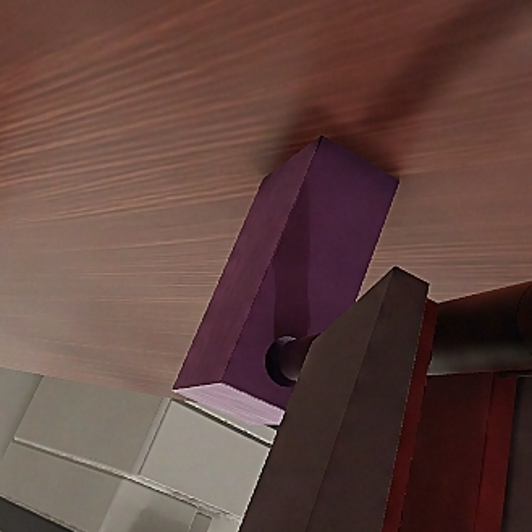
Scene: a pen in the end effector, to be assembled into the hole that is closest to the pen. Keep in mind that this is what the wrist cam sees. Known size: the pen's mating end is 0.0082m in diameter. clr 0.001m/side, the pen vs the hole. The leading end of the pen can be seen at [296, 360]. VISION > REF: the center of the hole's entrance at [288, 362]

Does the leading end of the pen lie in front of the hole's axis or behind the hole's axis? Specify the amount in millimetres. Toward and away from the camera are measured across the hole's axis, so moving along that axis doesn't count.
Behind, 0.3 mm
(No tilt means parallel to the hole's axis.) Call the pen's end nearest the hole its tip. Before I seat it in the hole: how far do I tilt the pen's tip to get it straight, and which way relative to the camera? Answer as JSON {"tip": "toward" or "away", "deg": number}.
{"tip": "toward", "deg": 6.5}
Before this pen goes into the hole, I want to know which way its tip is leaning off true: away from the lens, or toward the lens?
Away from the lens
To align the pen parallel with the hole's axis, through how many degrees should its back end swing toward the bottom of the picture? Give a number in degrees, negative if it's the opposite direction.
-0.5
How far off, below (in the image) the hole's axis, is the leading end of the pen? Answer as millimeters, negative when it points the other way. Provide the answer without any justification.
-0.1
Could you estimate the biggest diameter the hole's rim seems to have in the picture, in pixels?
50 px
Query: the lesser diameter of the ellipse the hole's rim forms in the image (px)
46 px
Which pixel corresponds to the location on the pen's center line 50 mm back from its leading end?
[399, 344]
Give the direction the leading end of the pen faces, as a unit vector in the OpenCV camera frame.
[-0.34, 0.15, 0.93]
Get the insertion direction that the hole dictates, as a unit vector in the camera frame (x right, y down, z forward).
[-0.44, 0.17, 0.88]
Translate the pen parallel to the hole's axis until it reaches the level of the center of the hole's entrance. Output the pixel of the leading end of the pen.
[289, 361]
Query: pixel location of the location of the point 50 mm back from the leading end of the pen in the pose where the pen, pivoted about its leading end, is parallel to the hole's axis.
[432, 335]
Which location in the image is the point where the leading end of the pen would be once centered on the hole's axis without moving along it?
[295, 360]
